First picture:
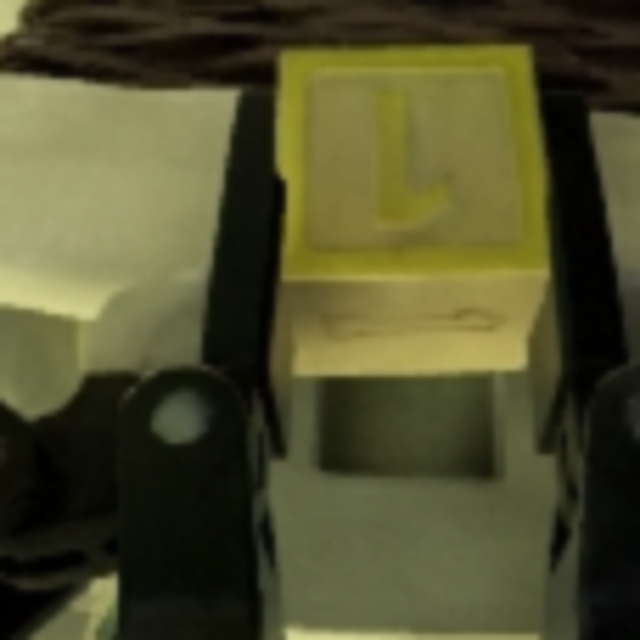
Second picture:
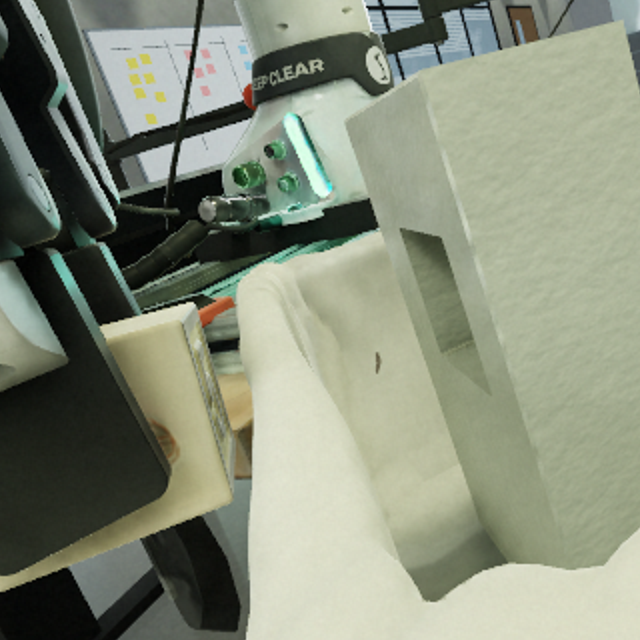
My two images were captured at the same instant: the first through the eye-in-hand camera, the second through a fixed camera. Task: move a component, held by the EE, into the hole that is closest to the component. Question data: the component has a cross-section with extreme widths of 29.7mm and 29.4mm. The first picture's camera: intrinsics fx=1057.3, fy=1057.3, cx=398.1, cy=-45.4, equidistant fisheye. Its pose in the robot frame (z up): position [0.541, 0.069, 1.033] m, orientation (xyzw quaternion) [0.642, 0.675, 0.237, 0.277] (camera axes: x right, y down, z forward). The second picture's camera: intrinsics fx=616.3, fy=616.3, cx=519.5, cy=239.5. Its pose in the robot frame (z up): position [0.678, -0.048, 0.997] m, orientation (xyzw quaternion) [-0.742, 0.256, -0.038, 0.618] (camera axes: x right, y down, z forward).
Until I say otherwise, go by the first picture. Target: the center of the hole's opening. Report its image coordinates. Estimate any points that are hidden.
[410, 390]
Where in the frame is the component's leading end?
[405, 271]
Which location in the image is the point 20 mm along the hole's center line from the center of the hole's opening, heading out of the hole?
[414, 338]
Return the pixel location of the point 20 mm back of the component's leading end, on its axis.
[409, 198]
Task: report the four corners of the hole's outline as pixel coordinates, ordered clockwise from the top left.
[323, 304], [502, 311], [505, 480], [309, 473]
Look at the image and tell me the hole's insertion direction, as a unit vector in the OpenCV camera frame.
[-0.02, 0.74, 0.68]
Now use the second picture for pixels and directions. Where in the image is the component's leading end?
[212, 390]
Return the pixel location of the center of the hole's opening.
[441, 305]
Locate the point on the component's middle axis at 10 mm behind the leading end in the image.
[148, 411]
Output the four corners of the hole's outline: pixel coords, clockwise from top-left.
[398, 227], [441, 237], [492, 397], [441, 356]
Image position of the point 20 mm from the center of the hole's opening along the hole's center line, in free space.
[345, 344]
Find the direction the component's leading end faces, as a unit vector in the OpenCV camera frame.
[0.88, -0.25, 0.40]
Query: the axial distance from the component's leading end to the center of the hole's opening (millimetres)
43
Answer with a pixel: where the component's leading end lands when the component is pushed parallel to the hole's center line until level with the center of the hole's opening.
[442, 298]
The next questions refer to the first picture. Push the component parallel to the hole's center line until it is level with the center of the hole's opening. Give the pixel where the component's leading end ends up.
[398, 399]
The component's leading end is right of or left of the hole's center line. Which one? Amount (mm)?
2 mm left
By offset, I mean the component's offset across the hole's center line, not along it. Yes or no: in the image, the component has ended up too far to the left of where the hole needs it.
Yes
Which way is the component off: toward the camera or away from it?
Toward the camera, 2 mm.
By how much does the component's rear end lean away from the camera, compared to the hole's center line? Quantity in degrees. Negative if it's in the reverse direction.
-5
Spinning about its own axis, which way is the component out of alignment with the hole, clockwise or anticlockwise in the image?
It's out anticlockwise.
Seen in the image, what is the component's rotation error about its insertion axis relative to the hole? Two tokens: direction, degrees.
anticlockwise 4
